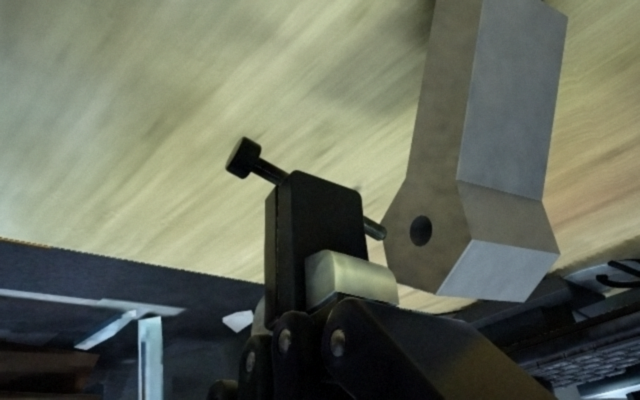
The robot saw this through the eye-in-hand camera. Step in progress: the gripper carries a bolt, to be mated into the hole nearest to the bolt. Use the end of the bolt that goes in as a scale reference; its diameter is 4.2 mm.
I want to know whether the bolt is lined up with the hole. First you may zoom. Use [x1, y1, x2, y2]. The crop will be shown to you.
[350, 200, 450, 300]
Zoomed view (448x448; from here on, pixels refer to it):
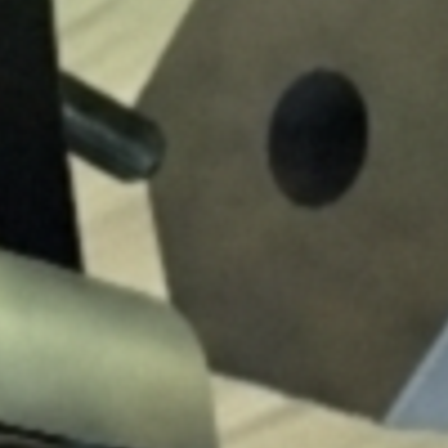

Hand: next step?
Swing the bolt's rear end 18 degrees down in the image and 12 degrees closer to the camera, pivoting on its leading end. Shift the bolt 3.0 mm up in the image. Then push it straight in.
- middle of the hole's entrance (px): (316, 138)
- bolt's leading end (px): (151, 158)
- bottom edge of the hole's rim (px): (305, 208)
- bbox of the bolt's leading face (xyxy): [129, 128, 172, 189]
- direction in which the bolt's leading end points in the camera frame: [0.83, 0.46, 0.32]
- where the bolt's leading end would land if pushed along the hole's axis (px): (321, 185)
